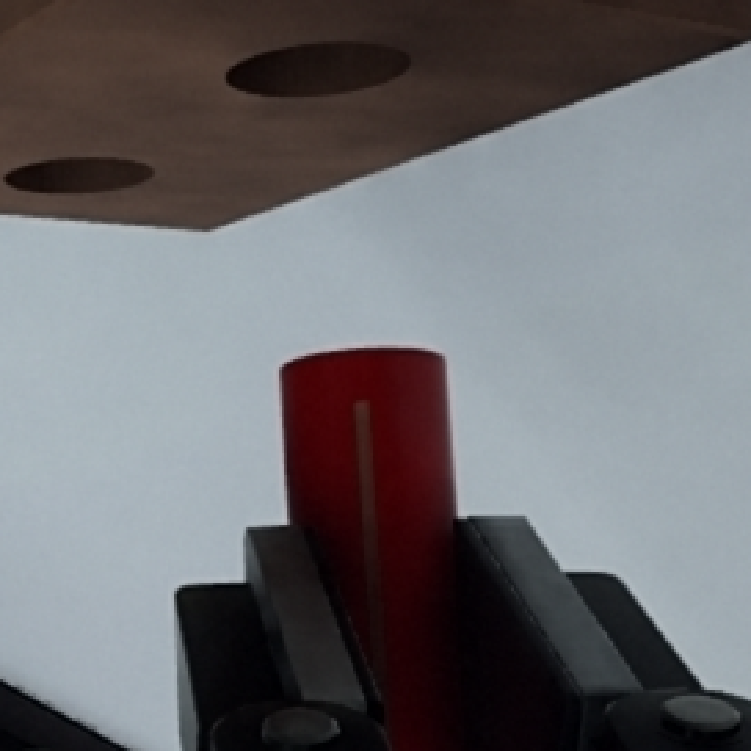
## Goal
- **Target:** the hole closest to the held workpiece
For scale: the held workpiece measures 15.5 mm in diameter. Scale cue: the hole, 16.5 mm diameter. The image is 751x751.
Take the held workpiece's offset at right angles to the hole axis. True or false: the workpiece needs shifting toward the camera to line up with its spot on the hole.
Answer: True
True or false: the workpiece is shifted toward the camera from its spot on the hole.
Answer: False
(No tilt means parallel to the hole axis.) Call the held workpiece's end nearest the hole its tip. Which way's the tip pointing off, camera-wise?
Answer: Away from the camera.
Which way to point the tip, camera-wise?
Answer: Toward the camera.
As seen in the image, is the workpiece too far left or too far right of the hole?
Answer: Too far right
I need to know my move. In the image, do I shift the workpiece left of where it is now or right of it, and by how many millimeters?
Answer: Left of it, 2.4 mm
